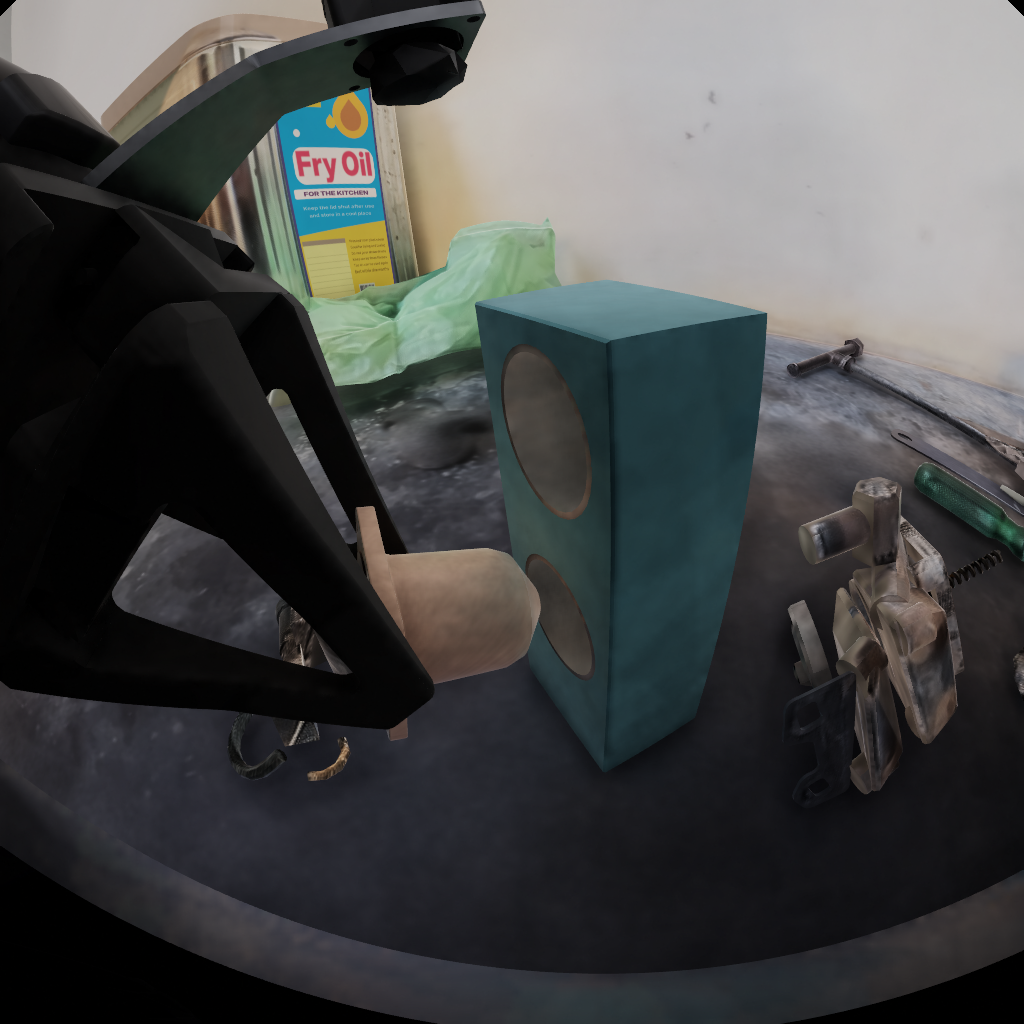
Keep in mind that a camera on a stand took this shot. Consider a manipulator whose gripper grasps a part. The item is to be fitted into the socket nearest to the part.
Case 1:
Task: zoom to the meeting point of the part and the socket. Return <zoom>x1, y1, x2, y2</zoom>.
<zoom>370, 470, 640, 740</zoom>
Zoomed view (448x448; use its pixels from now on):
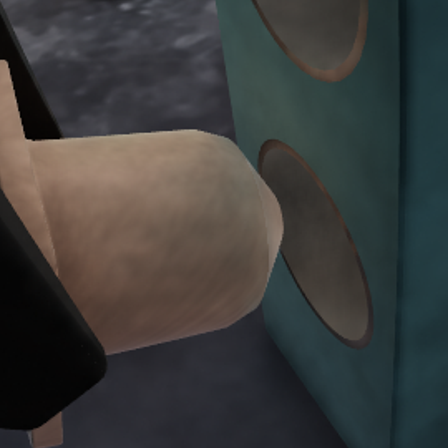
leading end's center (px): (270, 218)
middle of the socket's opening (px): (311, 246)
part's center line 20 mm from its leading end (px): (146, 238)
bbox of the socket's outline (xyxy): [262, 148, 368, 340]
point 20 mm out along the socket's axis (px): (195, 297)
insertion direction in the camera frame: [0.89, -0.33, 0.30]
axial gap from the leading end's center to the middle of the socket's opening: 4.2 mm
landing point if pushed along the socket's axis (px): (294, 207)
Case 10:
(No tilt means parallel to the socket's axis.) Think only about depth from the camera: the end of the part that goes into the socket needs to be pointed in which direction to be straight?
Toward the camera
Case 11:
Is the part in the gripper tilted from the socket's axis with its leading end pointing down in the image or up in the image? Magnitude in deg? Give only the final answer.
13 degrees down
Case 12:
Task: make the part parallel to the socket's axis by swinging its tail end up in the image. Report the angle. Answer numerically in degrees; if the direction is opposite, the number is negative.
-13
